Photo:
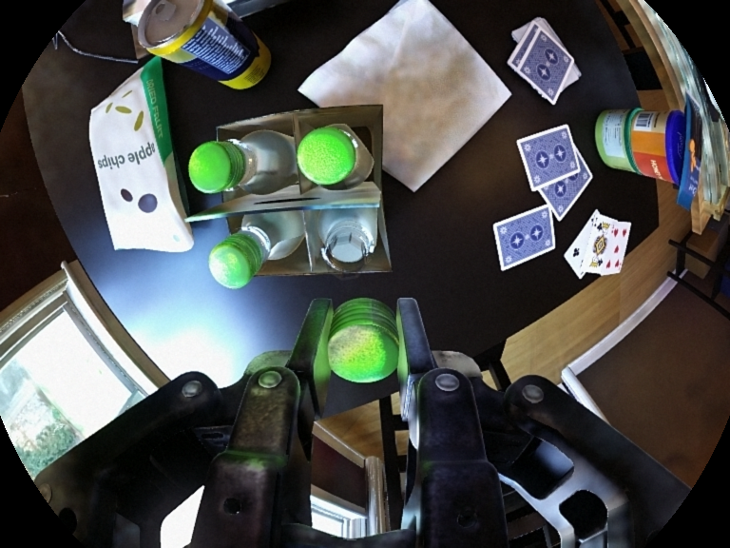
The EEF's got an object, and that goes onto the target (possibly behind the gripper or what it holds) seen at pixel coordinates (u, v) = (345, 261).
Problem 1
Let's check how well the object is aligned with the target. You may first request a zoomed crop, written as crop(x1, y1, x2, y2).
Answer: crop(280, 170, 500, 390)
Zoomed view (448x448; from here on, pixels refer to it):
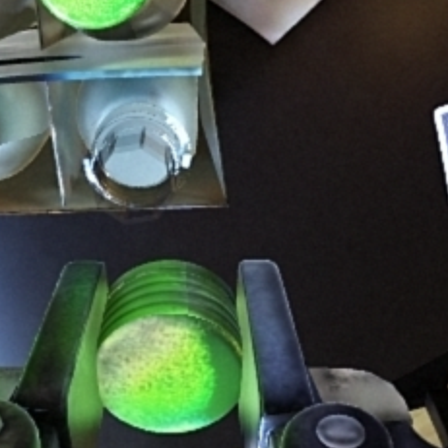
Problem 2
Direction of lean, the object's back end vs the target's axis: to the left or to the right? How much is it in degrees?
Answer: 1 degree left
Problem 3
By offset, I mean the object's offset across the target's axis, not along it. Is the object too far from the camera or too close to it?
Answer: Too far from the camera, by 12.7 mm.
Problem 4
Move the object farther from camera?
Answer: No
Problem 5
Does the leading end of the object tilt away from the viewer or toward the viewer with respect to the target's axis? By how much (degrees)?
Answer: 2 degrees away
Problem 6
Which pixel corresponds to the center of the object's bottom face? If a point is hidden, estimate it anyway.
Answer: [169, 320]
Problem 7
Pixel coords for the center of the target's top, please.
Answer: [133, 185]
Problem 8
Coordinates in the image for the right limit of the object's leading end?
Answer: [238, 322]
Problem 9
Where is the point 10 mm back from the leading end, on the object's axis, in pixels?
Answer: [169, 352]
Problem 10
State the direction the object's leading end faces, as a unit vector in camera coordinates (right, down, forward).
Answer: [0.00, -0.38, 0.93]
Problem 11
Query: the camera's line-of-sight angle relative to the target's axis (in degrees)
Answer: 21
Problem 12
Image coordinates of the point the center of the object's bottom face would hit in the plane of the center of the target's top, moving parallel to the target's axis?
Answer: [167, 235]
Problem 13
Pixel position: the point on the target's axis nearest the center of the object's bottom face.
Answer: [124, 258]
